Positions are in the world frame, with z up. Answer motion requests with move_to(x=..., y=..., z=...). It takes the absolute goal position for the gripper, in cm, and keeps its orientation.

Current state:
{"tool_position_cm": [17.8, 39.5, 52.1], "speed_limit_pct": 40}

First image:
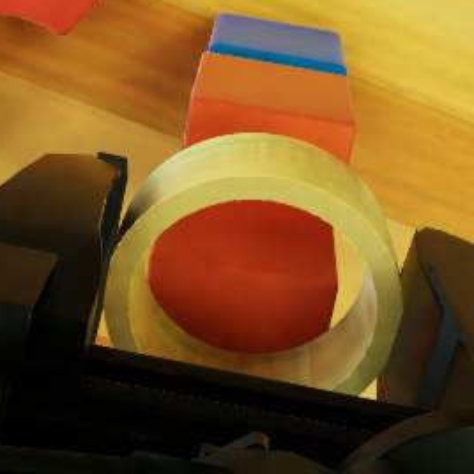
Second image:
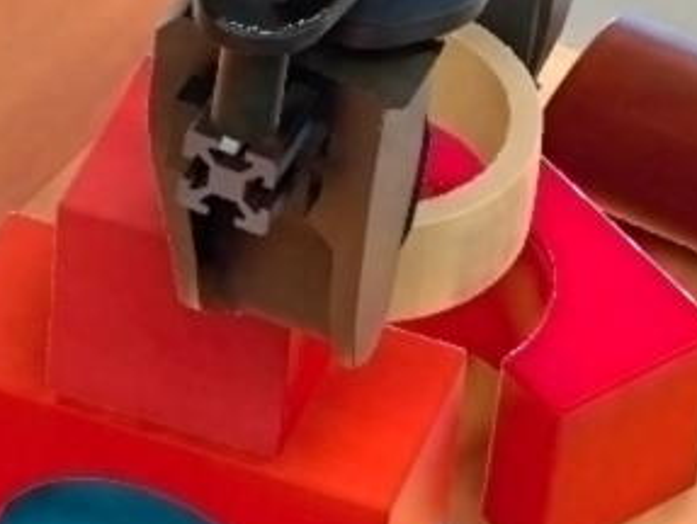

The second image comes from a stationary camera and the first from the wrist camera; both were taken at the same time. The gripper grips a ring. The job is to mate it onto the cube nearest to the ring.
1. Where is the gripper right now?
[17.8, 39.5, 52.1]
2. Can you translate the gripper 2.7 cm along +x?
move_to(x=20.5, y=39.5, z=52.1)
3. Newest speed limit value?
40%
